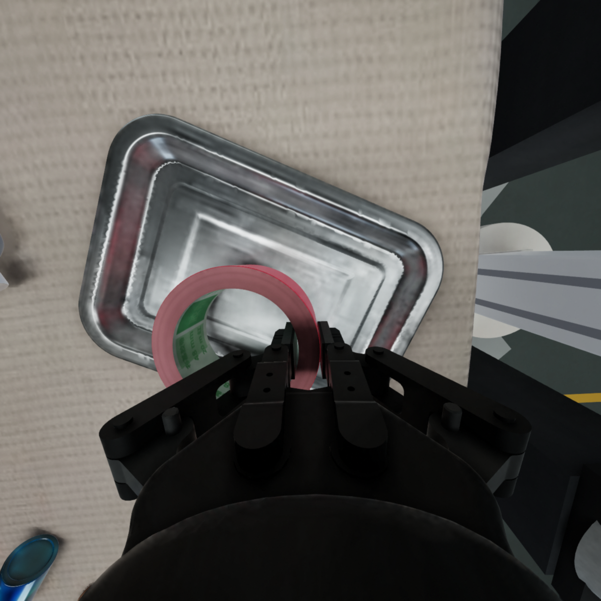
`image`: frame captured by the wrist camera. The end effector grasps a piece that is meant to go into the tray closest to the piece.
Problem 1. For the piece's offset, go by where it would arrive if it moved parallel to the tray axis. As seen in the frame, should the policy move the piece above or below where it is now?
Above
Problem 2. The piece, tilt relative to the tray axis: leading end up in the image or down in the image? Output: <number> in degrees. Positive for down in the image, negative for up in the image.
2
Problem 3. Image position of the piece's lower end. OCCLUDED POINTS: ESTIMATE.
(253, 328)
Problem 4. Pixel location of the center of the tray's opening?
(256, 294)
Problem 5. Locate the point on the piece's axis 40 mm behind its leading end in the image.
(238, 347)
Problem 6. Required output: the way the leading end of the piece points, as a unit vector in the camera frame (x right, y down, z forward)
[0.02, -0.17, 0.99]
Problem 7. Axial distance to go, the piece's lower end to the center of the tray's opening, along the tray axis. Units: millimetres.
Can't tell exactly at this size: roughly 0 to 8 mm. A closer look would help.
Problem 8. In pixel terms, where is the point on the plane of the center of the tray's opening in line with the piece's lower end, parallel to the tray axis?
(253, 327)
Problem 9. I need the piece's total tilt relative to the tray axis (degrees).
2°
